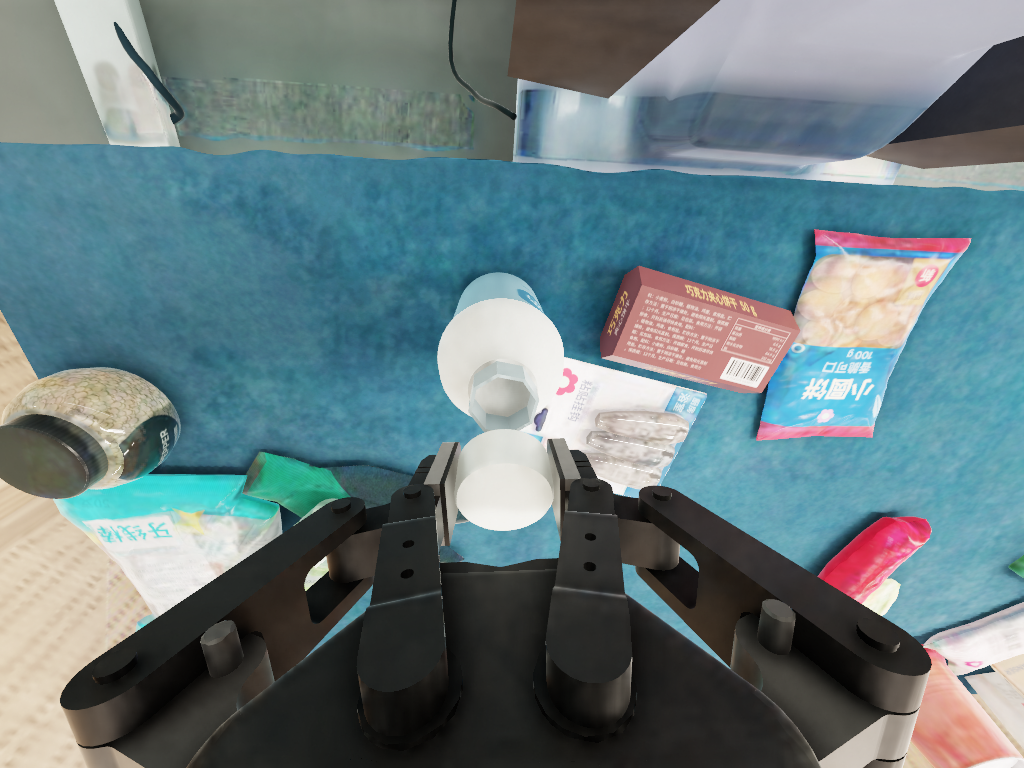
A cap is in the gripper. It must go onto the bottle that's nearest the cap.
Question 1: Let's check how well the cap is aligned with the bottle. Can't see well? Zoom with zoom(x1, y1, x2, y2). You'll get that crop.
zoom(400, 340, 630, 570)
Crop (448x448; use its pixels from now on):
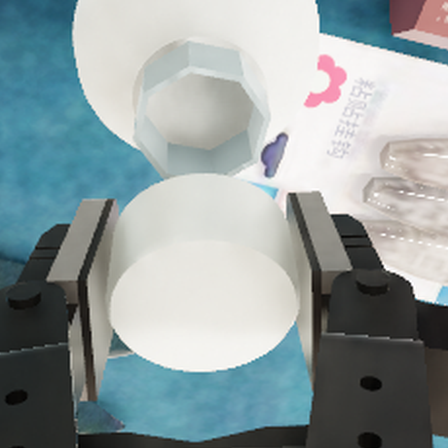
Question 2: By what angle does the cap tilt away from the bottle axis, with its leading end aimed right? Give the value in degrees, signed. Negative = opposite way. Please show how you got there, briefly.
Leading end at [202, 244]
10 mm back along its center line: [203, 280]
If it were straight, that would be at [203, 277]
The difference has a component of 0.4 px left
At about 5.24 px/mm, that's 0.4 / 5.24 = 0.1 mm
Its rear end leans asin(0.1 / 10) = 1° that way, so its leading end points right
Final answer: +1
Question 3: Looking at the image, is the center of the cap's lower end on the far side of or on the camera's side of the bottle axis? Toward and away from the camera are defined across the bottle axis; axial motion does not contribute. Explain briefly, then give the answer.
Leading end at [202, 244], bottle at [201, 129]
Gap along the axis ≈ 19.8 mm
Pushed straight on, it lands at [199, 189]
Its miss has a component of 59.7 px away from the camera
Scale that way ≈ 3.84 px/mm
Offset = 59.7 / 3.84 = 15.5 mm
Final answer: far side
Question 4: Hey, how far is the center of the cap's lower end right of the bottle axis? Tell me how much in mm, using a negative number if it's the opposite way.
-1.0
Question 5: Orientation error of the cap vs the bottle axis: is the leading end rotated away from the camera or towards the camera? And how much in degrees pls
5° towards
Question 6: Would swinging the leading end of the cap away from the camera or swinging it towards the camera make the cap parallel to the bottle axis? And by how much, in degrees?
5° away
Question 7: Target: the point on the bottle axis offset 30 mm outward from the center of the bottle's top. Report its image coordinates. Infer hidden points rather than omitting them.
[205, 210]
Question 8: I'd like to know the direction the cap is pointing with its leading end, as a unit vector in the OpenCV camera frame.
[-0.04, -0.51, 0.86]
